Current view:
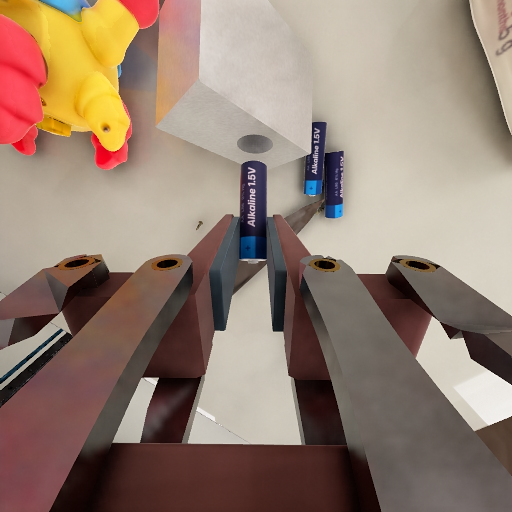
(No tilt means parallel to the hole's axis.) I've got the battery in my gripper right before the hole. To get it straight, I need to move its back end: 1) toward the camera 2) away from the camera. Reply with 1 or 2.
2
